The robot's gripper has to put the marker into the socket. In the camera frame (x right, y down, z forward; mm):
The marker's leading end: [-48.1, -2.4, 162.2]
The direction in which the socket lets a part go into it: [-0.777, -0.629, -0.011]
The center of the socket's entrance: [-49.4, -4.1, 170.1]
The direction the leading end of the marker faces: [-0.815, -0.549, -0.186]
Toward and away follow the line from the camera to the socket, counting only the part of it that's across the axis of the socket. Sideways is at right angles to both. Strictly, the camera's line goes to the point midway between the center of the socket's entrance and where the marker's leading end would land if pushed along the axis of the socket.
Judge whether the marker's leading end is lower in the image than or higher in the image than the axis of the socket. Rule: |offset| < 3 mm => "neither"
neither
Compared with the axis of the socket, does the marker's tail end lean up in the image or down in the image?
Up
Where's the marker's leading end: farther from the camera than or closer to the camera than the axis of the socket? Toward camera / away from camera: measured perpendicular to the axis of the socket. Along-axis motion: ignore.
Closer
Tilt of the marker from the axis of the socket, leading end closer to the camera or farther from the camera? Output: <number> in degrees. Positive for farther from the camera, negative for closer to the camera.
-9
